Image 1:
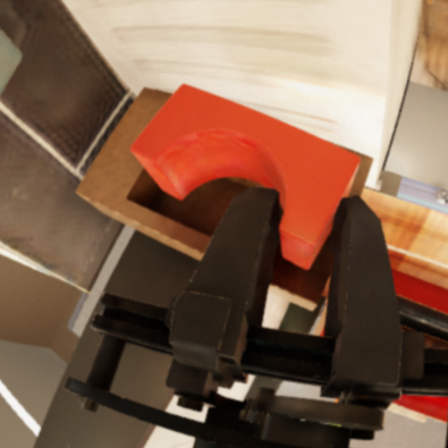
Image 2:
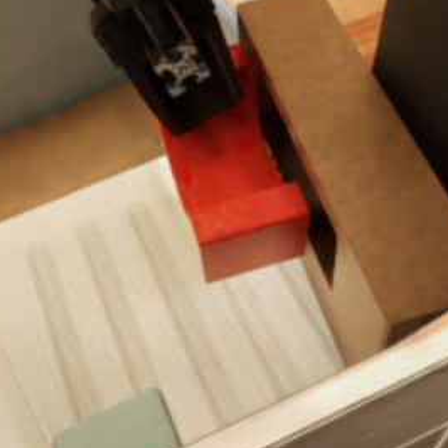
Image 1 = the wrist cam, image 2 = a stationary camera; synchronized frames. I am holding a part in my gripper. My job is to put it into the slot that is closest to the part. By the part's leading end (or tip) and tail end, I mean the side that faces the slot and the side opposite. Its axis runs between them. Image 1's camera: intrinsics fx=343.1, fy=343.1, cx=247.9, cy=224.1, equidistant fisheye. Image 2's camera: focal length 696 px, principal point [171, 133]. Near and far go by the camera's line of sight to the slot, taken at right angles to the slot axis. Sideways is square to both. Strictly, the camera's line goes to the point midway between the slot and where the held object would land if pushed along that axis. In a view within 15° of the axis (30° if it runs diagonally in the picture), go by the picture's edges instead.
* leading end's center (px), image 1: [250, 194]
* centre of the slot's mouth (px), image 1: [210, 193]
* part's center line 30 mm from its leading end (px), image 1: [237, 149]
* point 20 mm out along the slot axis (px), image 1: [196, 167]
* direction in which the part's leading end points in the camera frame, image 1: [0.12, 0.33, 0.94]
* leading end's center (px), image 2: [271, 146]
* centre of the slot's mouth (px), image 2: [292, 172]
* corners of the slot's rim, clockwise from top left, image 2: [255, 61], [337, 236], [332, 293], [259, 125]
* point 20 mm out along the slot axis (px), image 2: [223, 191]
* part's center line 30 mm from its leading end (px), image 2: [174, 173]
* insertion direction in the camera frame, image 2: [0.96, -0.26, 0.05]
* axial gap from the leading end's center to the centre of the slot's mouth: 1.4 mm
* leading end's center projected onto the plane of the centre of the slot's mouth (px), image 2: [275, 145]
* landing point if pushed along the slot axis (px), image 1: [250, 196]
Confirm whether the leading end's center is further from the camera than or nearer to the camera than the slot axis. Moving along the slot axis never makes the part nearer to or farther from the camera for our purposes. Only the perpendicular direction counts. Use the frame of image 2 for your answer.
further
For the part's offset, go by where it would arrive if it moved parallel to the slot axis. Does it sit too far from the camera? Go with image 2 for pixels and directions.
Yes.
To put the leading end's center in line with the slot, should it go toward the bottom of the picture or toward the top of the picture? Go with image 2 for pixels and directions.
down
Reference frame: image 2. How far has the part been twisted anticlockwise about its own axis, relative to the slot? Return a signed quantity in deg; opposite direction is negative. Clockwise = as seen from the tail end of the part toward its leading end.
-6
